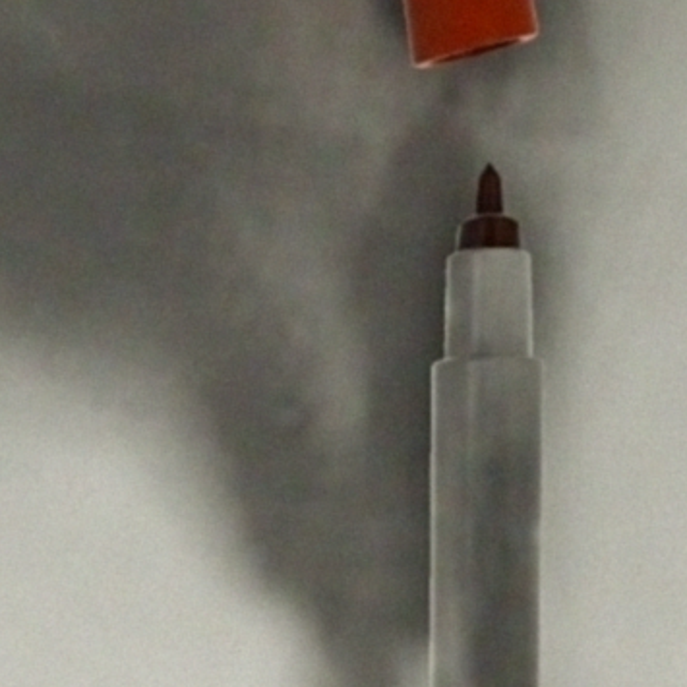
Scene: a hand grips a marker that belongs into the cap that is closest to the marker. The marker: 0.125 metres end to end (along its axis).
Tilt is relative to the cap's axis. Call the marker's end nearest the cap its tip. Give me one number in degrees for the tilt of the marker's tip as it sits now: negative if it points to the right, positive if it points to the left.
-10°

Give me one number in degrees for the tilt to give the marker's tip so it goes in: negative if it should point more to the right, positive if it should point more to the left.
+10°

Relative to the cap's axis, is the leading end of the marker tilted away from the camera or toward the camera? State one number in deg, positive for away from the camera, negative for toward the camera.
15

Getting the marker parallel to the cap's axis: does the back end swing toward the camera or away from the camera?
away

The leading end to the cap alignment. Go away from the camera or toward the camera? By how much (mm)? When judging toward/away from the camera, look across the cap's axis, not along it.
Unclear from this view: probably between 6.0 mm toward and 8.0 mm away. I'd look again from closer, or from another side.
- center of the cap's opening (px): [475, 52]
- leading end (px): [489, 161]
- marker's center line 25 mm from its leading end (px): [487, 354]
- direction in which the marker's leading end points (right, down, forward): [-0.01, -0.99, -0.11]
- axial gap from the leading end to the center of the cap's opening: 13.5 mm
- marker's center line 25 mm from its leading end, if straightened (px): [520, 349]
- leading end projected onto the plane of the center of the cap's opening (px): [471, 51]
